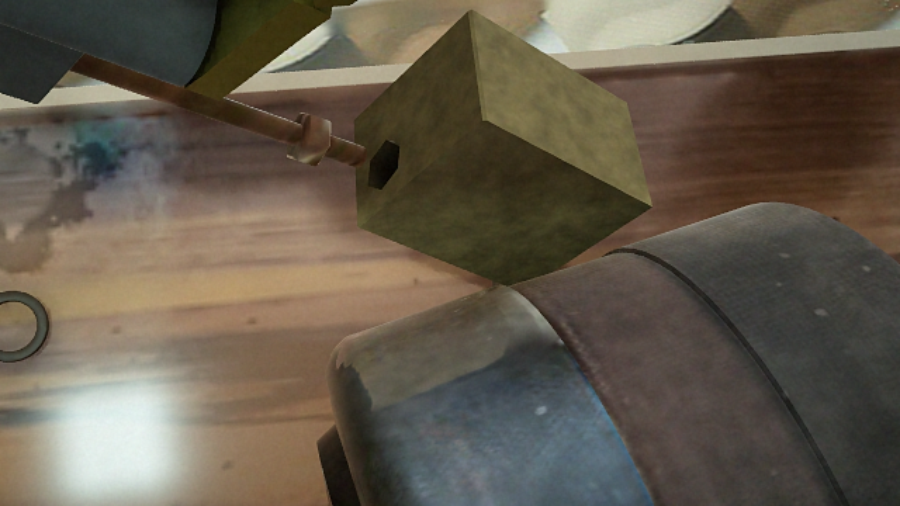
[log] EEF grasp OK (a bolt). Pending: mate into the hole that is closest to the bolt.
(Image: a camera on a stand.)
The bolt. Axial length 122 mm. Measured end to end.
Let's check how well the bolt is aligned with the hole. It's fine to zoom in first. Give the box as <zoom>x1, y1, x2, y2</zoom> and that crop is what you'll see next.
<zoom>200, 30, 500, 330</zoom>
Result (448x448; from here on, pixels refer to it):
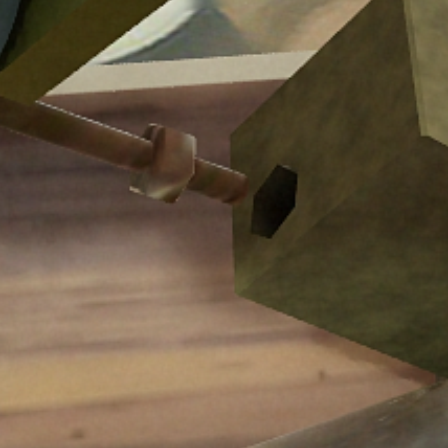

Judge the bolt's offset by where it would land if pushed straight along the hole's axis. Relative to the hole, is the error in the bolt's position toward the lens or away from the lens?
Away from the lens

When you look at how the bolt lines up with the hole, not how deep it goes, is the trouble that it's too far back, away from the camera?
Yes

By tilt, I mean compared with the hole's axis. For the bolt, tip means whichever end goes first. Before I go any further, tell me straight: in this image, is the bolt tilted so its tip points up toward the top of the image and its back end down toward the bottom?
Yes

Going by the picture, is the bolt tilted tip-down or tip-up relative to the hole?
tip-up

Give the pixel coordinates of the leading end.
[240, 190]

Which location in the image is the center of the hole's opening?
[273, 201]

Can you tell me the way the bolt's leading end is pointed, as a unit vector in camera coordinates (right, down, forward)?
[0.79, 0.23, 0.57]

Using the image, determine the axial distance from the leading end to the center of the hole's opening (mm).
2.1 mm

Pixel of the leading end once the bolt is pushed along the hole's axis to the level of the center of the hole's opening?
[252, 196]

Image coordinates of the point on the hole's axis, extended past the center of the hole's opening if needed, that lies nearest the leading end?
[261, 195]
